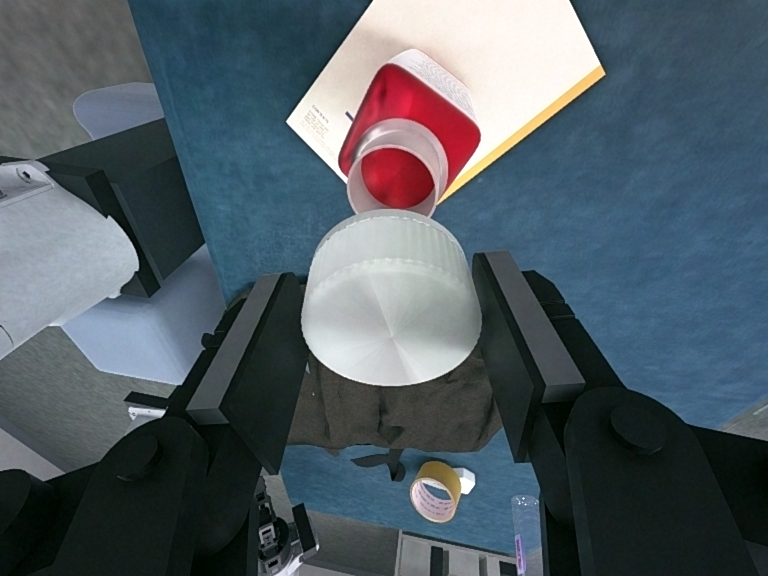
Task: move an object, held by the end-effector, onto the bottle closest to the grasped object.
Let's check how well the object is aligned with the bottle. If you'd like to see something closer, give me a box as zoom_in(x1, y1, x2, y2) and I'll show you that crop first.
zoom_in(260, 90, 550, 380)
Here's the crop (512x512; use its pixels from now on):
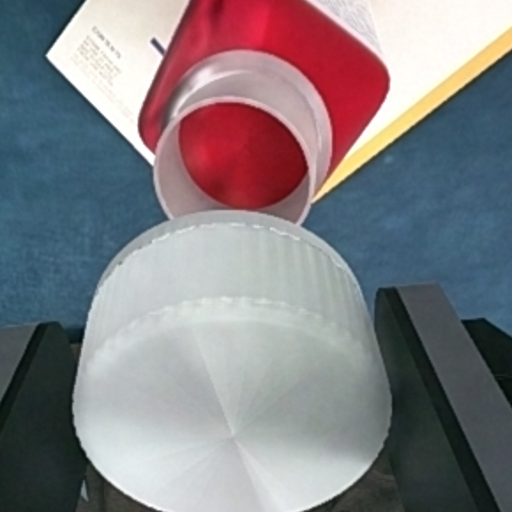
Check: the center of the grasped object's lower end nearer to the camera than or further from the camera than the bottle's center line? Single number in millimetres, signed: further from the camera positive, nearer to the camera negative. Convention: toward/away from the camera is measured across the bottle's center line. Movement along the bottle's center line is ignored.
1.9
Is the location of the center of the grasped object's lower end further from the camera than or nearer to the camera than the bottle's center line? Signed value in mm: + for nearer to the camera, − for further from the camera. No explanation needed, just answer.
-1.9
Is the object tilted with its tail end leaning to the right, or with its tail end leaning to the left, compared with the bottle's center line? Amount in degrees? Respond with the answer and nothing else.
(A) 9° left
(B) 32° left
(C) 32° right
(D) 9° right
D
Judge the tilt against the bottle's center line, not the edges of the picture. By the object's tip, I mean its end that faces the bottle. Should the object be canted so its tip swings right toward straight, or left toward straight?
Right
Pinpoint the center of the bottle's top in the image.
[232, 182]
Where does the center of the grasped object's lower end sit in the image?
[228, 335]
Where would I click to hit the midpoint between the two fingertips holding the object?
[223, 382]
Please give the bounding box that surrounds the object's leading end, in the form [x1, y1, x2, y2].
[91, 209, 365, 427]
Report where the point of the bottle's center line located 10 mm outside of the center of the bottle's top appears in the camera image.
[225, 203]
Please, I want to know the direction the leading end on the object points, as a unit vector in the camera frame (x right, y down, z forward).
[0.00, -0.64, 0.77]
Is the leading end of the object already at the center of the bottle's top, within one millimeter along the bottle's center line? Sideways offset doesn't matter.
No
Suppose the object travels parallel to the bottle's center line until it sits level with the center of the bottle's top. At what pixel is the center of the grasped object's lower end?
[262, 201]
